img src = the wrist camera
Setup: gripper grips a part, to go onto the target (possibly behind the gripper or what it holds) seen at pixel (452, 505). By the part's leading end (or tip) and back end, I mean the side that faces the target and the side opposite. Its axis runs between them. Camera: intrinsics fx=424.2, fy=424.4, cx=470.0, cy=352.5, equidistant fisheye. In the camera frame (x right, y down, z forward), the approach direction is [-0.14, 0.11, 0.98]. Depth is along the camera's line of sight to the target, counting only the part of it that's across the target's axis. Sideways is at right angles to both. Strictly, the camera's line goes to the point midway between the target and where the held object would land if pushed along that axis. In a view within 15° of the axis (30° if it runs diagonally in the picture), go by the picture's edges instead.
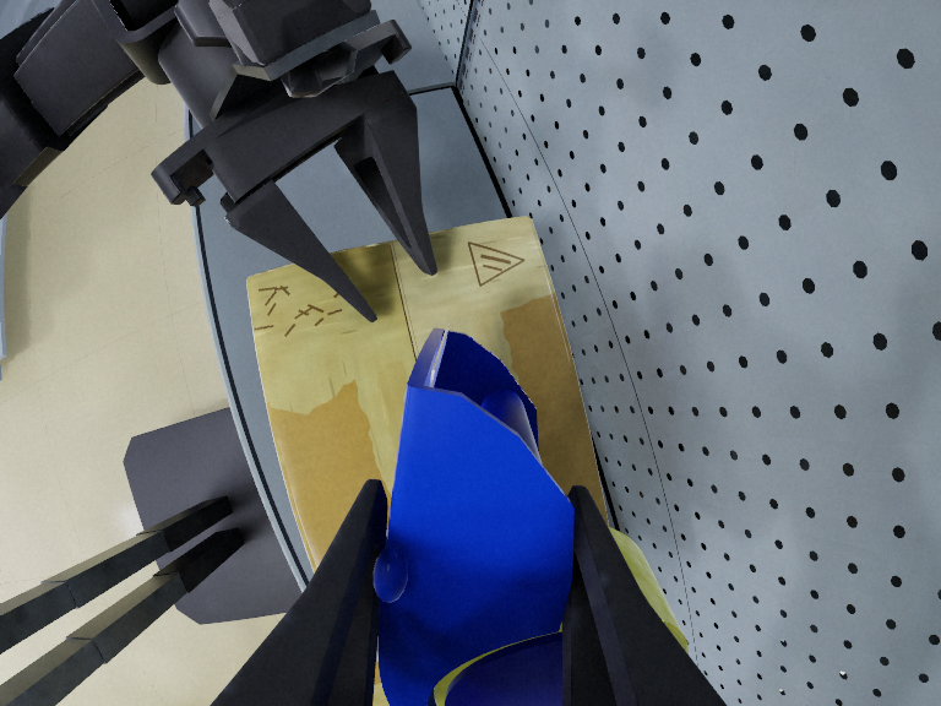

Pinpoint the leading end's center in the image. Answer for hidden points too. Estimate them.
[463, 533]
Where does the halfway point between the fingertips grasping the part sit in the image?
[476, 494]
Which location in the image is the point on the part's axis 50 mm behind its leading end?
[460, 636]
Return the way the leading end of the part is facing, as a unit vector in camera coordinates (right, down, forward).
[0.00, -0.24, 0.97]
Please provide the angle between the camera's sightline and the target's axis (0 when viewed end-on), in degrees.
15°
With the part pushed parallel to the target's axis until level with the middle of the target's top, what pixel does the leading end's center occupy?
[453, 509]
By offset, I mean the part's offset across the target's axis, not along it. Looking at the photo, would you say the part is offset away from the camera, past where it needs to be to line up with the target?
Yes
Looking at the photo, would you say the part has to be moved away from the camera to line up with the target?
No
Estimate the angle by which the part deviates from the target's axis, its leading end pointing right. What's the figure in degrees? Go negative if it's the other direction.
15
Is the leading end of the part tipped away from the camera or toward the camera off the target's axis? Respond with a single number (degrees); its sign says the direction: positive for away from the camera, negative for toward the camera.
-16
